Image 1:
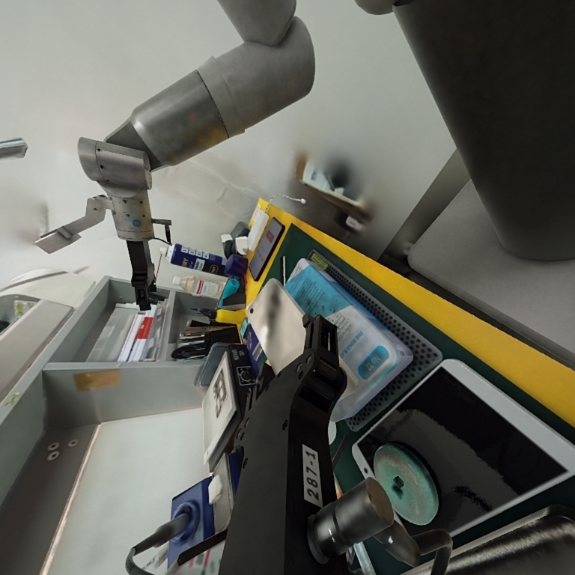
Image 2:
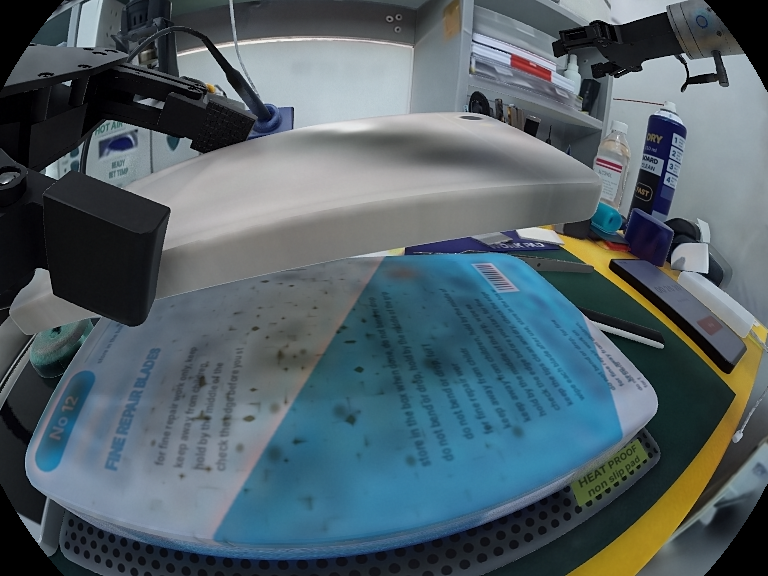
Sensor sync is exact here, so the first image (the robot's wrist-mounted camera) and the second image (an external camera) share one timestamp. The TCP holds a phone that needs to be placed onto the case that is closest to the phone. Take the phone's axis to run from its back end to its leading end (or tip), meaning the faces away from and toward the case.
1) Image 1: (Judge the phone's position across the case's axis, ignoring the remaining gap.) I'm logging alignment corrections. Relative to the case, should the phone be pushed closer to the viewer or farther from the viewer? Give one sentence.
It should be pushed farther from the viewer.

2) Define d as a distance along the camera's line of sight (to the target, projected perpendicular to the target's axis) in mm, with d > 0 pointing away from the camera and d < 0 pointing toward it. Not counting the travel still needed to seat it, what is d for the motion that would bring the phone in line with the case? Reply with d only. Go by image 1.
6.0

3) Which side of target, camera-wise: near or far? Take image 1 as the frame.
Near.

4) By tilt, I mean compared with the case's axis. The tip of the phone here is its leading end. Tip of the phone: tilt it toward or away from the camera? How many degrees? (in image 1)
Toward, 14°

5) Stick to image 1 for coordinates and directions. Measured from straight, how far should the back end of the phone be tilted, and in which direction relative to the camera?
14°, away from the camera

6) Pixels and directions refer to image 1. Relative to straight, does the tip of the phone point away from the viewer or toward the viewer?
away

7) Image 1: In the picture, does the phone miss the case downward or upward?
It misses downward in the picture.

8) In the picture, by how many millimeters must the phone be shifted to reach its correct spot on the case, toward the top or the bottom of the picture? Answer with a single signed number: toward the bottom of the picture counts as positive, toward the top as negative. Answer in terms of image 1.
-20.6 mm
